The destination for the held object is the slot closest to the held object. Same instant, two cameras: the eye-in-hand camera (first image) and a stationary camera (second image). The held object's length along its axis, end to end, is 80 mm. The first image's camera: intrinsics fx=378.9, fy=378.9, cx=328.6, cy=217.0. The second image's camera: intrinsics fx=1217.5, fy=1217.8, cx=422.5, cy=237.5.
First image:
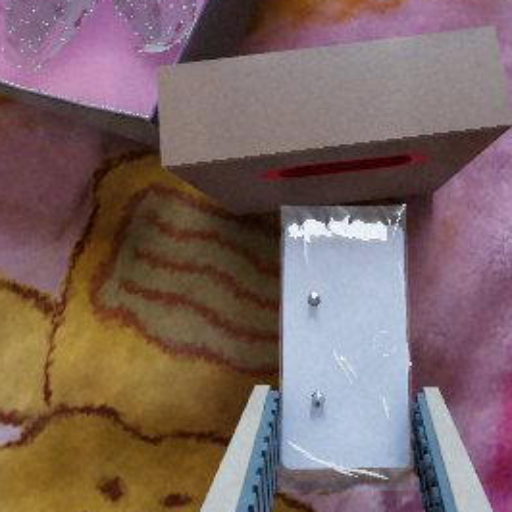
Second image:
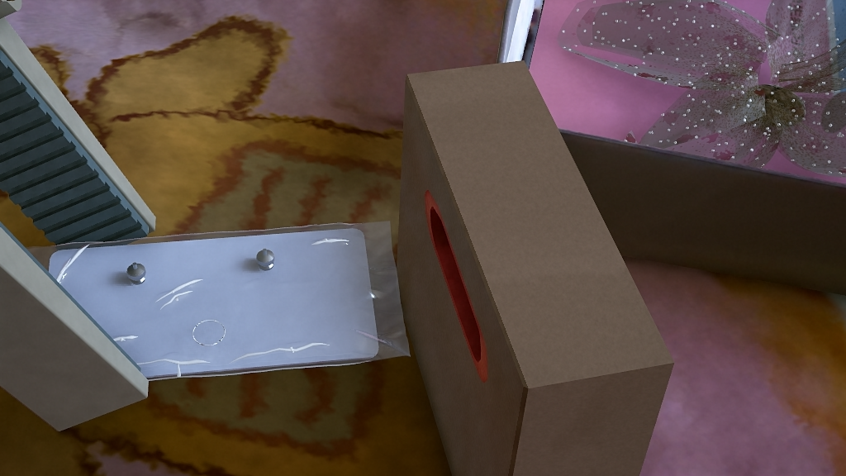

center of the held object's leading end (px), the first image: [343, 204]
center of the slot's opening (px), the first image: [345, 166]
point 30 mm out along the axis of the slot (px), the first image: [358, 265]
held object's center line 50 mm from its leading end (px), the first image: [344, 376]
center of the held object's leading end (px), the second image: [400, 286]
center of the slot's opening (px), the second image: [454, 279]
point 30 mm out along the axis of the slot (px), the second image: [315, 301]
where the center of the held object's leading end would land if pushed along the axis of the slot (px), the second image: [451, 278]
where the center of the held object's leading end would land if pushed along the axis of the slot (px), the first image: [338, 169]

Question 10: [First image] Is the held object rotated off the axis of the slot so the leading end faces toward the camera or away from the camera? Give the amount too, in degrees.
toward, 0.8°

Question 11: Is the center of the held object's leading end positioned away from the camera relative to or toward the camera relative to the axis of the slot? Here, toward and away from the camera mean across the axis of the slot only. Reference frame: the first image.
away

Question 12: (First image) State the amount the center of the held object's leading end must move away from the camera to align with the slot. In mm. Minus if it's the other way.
-1.7

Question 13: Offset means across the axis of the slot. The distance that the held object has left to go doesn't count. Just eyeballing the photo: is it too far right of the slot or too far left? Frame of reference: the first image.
It's too far left.

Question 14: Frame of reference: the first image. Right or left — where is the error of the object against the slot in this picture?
Left

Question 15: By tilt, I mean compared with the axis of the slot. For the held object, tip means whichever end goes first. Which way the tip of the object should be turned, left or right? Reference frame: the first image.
It should be turned to the left.

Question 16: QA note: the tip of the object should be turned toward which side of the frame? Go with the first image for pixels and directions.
Left
